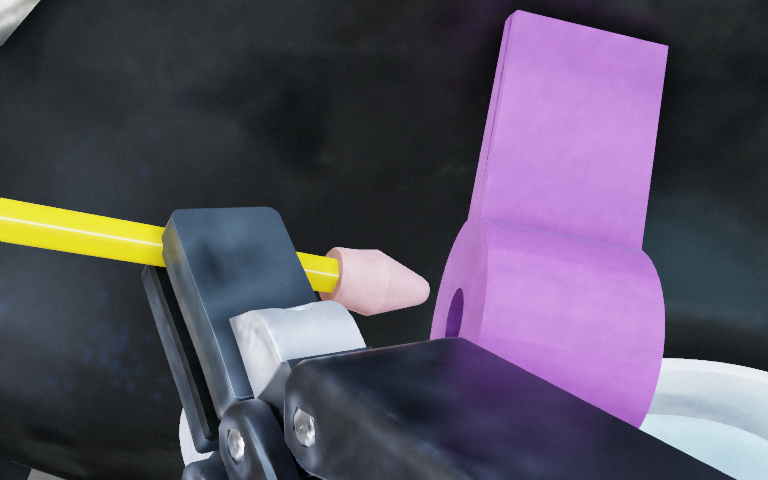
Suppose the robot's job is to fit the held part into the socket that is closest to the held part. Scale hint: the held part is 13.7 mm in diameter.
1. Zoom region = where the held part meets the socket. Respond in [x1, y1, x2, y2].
[290, 140, 550, 400]
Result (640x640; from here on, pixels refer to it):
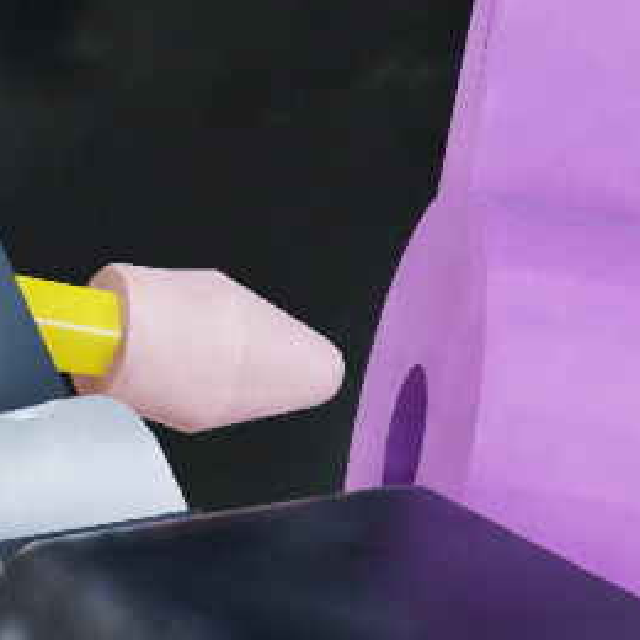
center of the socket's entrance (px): (404, 442)
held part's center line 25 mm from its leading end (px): (68, 328)
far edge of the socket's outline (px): (387, 438)
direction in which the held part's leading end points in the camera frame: [0.86, 0.17, 0.48]
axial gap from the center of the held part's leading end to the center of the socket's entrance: 9.9 mm
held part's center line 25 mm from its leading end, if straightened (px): (44, 317)
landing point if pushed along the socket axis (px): (437, 393)
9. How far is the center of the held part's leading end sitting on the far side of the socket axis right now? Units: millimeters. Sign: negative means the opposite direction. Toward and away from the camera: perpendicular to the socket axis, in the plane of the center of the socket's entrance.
-9.3
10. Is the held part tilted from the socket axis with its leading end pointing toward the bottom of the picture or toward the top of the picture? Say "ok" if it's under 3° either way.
ok
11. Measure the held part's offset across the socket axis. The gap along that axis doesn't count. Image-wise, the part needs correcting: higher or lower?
Lower
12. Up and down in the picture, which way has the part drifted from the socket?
Up
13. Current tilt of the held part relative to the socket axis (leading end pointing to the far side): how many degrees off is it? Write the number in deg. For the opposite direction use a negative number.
22
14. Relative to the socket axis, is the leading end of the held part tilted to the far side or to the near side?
far side
